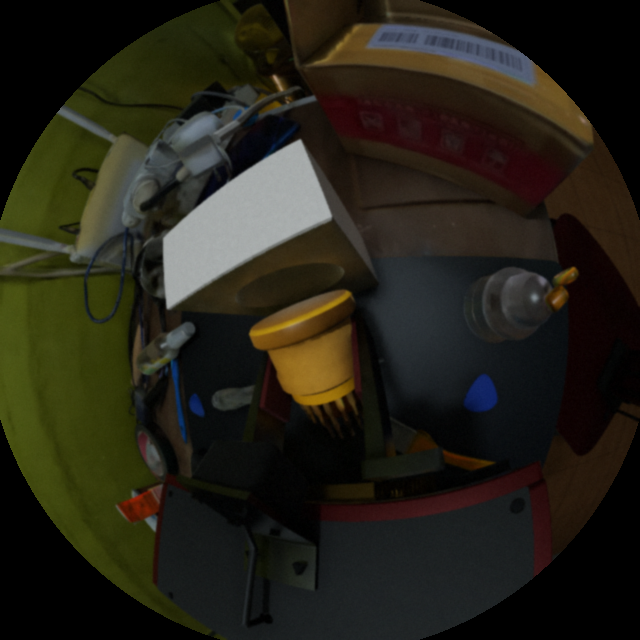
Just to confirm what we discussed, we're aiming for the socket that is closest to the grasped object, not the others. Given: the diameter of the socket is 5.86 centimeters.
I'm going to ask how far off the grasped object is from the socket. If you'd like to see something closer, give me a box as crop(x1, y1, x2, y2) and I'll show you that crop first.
crop(140, 210, 520, 590)
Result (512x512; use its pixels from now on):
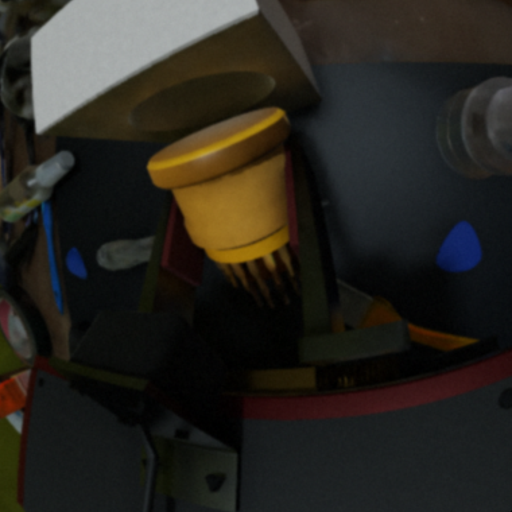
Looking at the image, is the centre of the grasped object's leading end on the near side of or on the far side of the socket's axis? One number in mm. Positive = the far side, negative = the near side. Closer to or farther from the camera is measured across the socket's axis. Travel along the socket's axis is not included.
-0.6
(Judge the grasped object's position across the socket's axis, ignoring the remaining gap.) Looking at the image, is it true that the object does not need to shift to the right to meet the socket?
Yes
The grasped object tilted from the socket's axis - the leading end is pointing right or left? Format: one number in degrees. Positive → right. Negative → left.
-6.9
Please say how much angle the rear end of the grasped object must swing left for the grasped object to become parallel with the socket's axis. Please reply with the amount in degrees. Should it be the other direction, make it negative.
6.9
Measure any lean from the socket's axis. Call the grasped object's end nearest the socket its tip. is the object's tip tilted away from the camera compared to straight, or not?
no
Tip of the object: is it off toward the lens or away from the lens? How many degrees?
Toward the lens, 18.6°
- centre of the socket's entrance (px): (202, 105)
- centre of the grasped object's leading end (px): (213, 132)
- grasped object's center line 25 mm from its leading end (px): (236, 190)
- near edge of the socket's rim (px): (194, 78)
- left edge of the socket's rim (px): (131, 125)
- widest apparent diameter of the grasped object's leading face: 146 px
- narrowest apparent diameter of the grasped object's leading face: 18 px
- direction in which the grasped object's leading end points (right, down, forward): [-0.36, -0.91, -0.20]
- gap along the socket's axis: 11.5 mm
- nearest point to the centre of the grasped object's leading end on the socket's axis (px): (210, 133)
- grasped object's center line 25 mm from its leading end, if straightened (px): (230, 196)
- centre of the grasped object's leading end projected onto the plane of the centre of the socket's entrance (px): (205, 104)
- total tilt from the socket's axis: 19.8°
